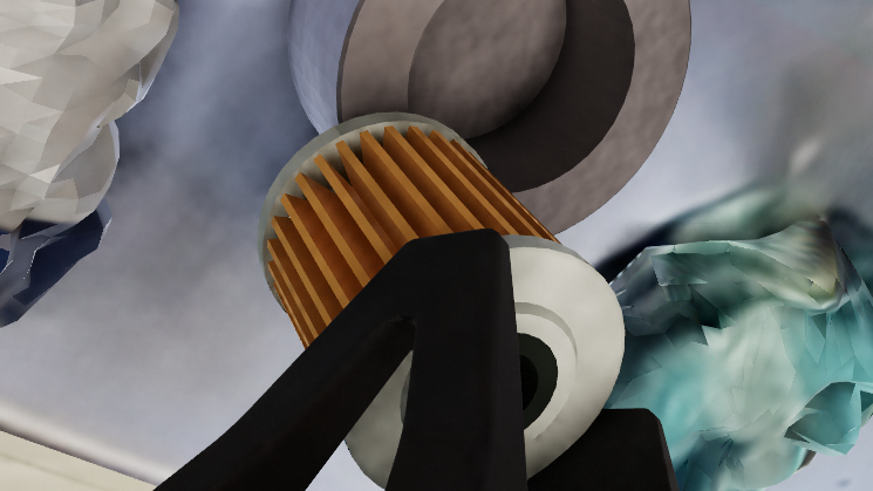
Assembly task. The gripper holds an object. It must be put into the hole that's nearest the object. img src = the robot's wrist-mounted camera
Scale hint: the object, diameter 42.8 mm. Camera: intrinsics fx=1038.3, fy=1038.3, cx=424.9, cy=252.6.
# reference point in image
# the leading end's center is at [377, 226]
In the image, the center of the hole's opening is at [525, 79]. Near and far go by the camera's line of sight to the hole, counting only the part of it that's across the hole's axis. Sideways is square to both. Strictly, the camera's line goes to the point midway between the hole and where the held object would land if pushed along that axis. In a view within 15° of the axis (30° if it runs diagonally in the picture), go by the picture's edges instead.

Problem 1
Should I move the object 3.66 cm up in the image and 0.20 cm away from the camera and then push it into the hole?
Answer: Yes. It's already straight, so go ahead.
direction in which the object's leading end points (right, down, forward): [-0.37, -0.48, 0.80]
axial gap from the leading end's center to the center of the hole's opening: 0.24 cm
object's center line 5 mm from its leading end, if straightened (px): [386, 239]
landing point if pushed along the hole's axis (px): [372, 220]
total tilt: 1 degree
